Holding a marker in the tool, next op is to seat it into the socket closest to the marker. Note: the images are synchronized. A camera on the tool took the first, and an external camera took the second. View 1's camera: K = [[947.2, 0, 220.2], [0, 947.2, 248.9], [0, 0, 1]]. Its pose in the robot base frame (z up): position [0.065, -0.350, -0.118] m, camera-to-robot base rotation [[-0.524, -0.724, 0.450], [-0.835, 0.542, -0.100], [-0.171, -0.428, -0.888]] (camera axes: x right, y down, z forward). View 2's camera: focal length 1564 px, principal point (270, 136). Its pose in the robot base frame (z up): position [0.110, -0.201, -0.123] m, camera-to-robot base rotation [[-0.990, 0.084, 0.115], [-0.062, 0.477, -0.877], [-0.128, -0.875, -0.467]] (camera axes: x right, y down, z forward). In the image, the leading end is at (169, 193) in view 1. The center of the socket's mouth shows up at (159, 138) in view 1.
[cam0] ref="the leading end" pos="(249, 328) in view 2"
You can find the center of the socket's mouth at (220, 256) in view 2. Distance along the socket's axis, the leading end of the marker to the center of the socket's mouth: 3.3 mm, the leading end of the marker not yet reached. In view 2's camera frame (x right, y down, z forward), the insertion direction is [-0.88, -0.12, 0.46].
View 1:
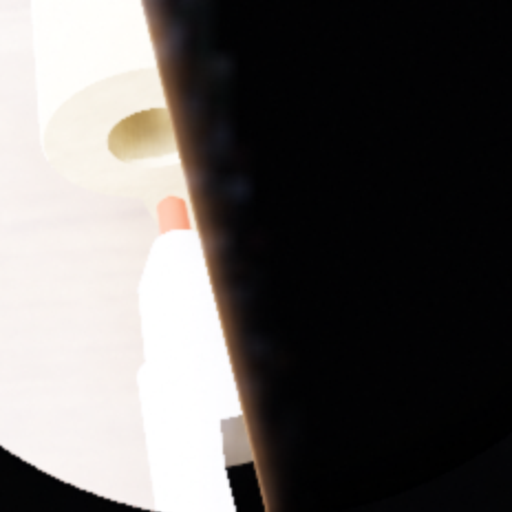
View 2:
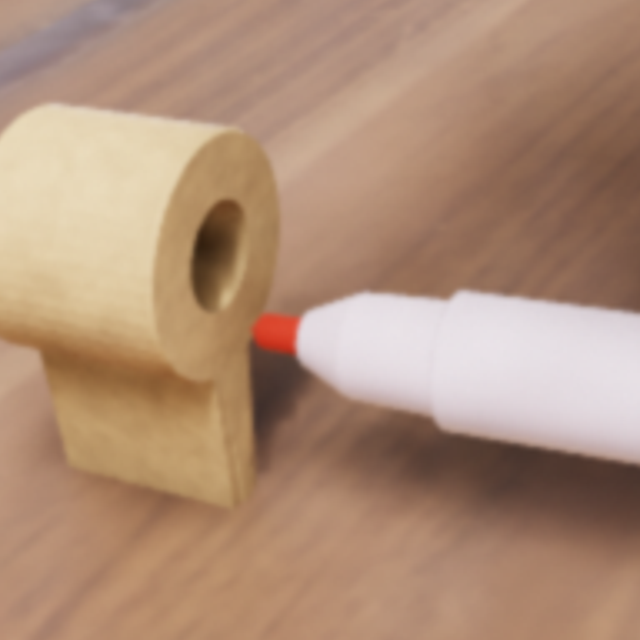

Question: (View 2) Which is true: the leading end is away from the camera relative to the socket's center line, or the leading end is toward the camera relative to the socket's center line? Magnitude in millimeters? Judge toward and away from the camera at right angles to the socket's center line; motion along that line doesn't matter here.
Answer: Away, 5.1 mm
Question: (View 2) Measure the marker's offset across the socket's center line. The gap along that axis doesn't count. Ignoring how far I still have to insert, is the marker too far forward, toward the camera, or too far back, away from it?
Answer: It's too far back.
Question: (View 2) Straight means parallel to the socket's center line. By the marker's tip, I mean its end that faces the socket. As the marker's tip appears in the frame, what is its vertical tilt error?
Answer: Tip tilted down
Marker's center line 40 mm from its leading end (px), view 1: (215, 461)
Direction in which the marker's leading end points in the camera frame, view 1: [-0.17, -0.86, 0.47]
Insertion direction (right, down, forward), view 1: [-0.14, -0.88, 0.45]
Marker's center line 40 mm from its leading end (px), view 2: (560, 376)
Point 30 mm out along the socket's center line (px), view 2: (445, 295)
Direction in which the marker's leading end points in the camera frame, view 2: [-0.89, -0.08, 0.44]
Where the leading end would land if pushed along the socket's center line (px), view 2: (227, 324)
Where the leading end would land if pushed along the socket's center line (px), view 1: (166, 174)
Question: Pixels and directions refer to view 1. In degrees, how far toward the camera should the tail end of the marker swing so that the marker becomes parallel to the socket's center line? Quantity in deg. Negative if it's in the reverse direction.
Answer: -1
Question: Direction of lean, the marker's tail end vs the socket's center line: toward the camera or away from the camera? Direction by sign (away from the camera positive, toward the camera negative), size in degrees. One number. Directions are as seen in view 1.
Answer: -1
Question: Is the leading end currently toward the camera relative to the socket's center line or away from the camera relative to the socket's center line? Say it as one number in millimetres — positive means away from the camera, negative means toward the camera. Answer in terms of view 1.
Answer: 9.6
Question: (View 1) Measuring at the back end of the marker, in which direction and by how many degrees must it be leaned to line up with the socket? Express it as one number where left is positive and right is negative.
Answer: +2°
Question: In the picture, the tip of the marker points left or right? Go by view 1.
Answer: left
